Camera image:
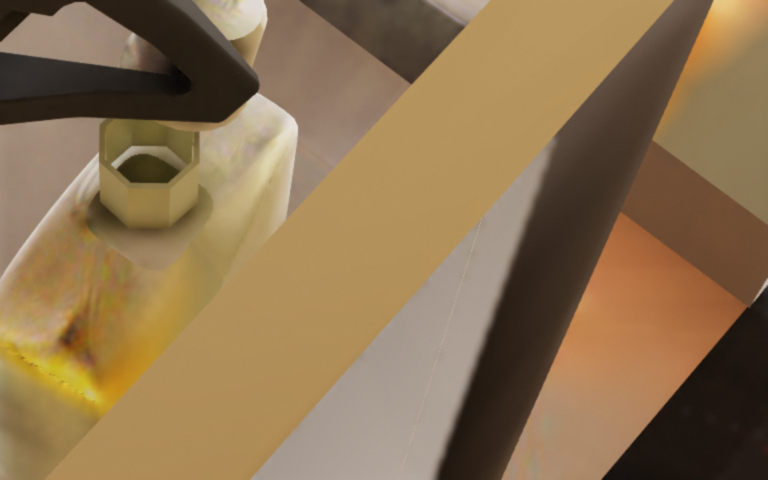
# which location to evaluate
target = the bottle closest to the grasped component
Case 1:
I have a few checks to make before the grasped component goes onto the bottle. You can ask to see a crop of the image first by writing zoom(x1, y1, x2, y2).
zoom(10, 0, 270, 260)
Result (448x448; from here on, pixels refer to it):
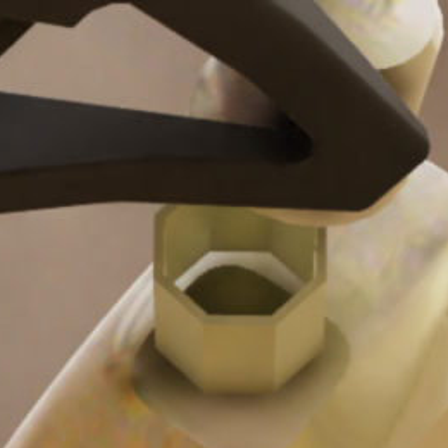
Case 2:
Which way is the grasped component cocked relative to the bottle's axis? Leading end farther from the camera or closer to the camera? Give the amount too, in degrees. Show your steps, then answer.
Leading end at [299, 137]
20 mm back along its center line: [334, 34]
If it were straight, that would be at [302, 61]
The difference has a component of 30.7 px farther from the camera
At about 6.95 px/mm, that's 30.7 / 6.95 = 4.4 mm
Its tail end leans asin(4.4 / 20) = 13° that way, so its leading end points closer to the camera
Final answer: Closer, 13°
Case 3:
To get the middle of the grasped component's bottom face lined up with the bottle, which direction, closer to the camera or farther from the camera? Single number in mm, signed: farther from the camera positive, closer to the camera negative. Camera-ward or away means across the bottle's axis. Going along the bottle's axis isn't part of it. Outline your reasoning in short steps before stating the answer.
Leading end at [299, 137], bottle at [240, 247]
Gap along the axis ≈ 16.5 mm
Pushed straight on, it lands at [297, 195]
Its miss has a component of 53.7 px farther from the camera
Scale that way ≈ 6.71 px/mm
Offset = 53.7 / 6.71 = 8.0 mm
Final answer: -8.0
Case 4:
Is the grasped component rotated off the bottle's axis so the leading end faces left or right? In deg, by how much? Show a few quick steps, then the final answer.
Leading end at [299, 137]
20 mm back along its center line: [334, 34]
If it were straight, that would be at [302, 61]
The difference has a component of 31.5 px right
At about 8.0 px/mm, that's 31.5 / 8.0 = 3.9 mm
Its tail end leans asin(3.9 / 20) = 11° that way, so its leading end points left
Final answer: Left, 11°
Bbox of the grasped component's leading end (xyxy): [186, 49, 411, 227]
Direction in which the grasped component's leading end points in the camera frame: [-0.29, 0.59, 0.75]
